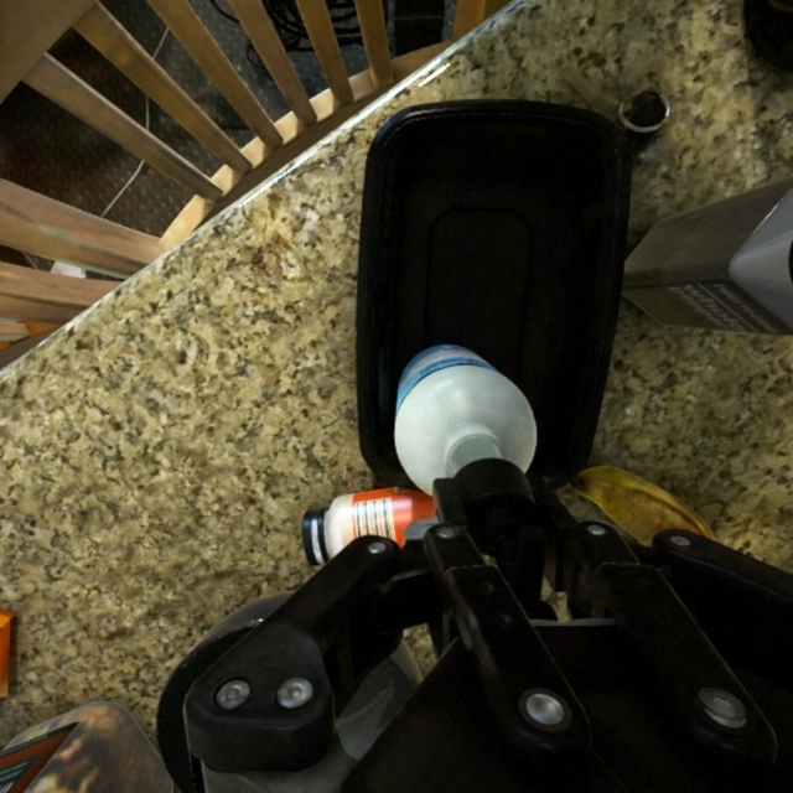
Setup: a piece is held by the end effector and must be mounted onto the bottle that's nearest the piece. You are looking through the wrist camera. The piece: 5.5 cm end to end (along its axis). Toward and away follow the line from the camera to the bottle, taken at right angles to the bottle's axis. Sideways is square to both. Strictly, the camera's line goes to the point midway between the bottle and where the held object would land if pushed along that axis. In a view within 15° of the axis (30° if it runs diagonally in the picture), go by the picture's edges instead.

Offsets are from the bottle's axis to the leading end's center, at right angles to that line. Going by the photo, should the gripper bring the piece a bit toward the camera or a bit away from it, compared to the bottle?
A bit toward the camera, 3.9 mm.

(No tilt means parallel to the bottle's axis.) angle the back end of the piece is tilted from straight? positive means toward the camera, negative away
-16°

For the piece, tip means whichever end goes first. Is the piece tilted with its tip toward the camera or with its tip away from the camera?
It's tilted 16° with its tip toward the camera.
